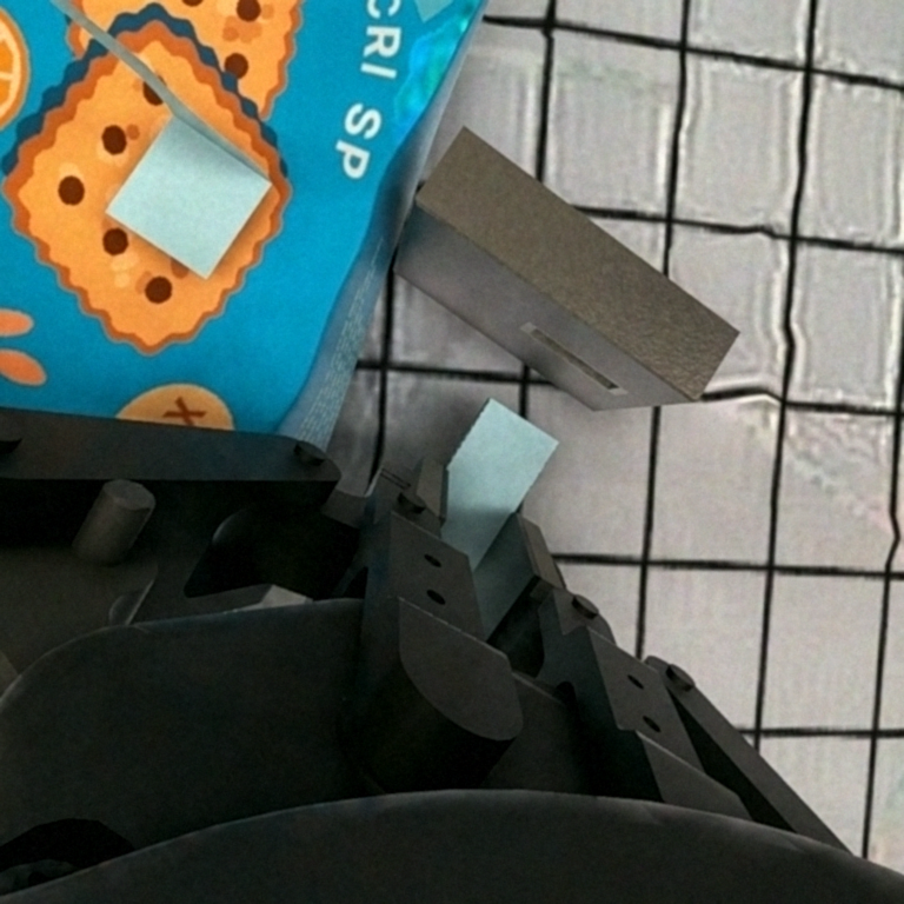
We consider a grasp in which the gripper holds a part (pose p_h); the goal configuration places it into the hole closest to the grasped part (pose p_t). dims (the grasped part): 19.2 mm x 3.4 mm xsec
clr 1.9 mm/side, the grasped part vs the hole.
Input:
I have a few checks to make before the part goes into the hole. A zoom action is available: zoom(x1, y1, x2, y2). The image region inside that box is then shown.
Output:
zoom(380, 280, 700, 600)
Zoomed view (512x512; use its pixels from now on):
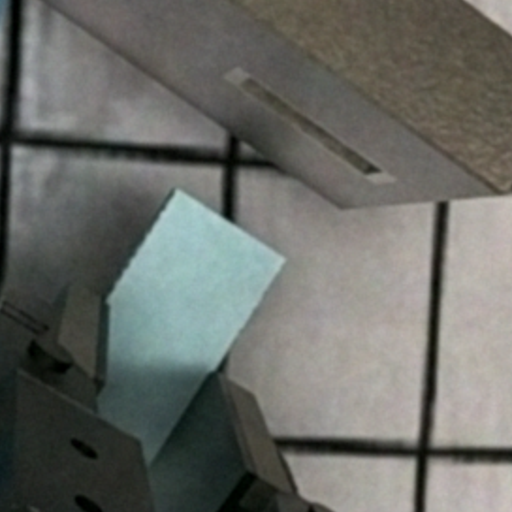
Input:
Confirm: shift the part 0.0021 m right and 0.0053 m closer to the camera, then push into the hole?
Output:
Not yet. Swing the part's rear end 6 degrees closer to the camera, pivoting on its leading end. Then make that move, and guide it straight in.
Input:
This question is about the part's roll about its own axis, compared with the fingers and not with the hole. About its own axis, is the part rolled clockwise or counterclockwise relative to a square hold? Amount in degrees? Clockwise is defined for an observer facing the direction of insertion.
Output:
clockwise, 2 degrees
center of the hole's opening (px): (309, 127)
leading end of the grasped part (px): (230, 223)
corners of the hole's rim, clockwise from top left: (236, 84), (250, 77), (384, 171), (364, 175)
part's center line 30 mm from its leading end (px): (119, 397)
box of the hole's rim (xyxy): [236, 77, 384, 175]
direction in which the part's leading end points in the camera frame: [0.53, -0.84, -0.04]
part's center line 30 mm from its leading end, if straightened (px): (117, 398)
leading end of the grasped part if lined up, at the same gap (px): (246, 226)
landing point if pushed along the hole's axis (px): (291, 128)
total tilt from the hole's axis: 6 degrees
